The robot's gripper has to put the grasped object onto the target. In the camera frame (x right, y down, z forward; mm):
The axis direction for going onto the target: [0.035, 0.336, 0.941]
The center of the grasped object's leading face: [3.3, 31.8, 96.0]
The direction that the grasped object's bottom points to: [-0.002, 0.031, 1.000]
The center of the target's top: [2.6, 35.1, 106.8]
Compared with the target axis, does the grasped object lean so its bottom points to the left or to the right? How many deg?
left, 2.0°
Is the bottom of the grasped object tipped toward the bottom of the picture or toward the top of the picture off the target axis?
up
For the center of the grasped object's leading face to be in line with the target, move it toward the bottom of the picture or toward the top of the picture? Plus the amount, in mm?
up, 0.5 mm
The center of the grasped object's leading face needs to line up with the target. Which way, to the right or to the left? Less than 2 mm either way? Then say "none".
none
